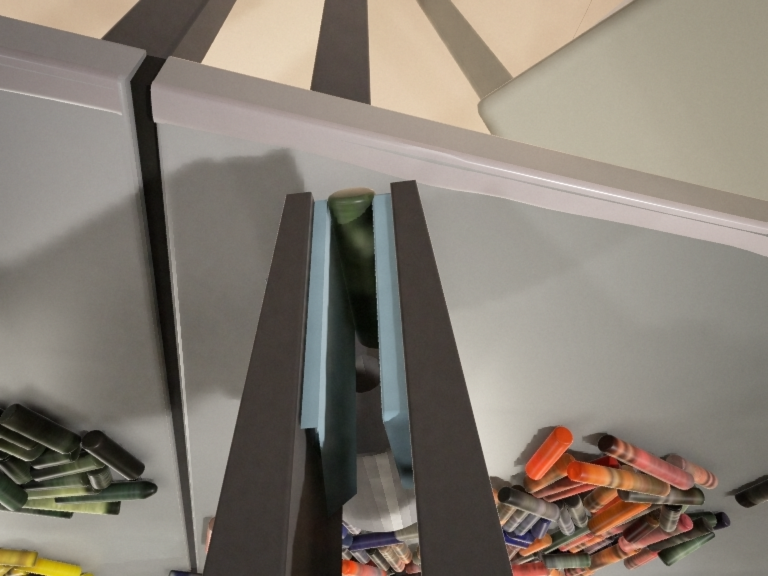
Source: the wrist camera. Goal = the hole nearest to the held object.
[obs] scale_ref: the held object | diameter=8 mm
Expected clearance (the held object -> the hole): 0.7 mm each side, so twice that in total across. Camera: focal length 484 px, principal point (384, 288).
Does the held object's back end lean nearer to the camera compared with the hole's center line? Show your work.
Leading end at (378, 340)
30 mm back along its center line: (355, 212)
If it were straight, that would be at (357, 226)
The difference has a component of 15.5 px further from the camera
At about 3.81 px/mm, that's 15.5 / 3.81 = 4.1 mm
Its back end leans asin(4.1 / 30) = 8° that way, so its leading end points nearer to the camera
Final answer: no
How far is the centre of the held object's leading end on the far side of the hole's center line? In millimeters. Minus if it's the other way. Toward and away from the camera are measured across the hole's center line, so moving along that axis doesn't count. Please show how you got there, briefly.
Leading end at (378, 340), hole at (361, 373)
Gap along the axis ≈ 7.9 mm
Pushed straight in, it lands at (382, 362)
Its miss has a component of 6.6 px further from the camera
Scale that way ≈ 3.87 px/mm
Offset = 6.6 / 3.87 = 1.7 mm
Final answer: 1.7
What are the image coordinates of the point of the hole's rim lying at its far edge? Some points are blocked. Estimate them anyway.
(358, 355)
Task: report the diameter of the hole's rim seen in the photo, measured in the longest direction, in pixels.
45
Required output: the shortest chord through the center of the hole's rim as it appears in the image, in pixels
37
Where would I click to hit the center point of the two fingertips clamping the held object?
(363, 253)
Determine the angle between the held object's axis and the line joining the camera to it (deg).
46
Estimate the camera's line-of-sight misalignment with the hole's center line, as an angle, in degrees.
34
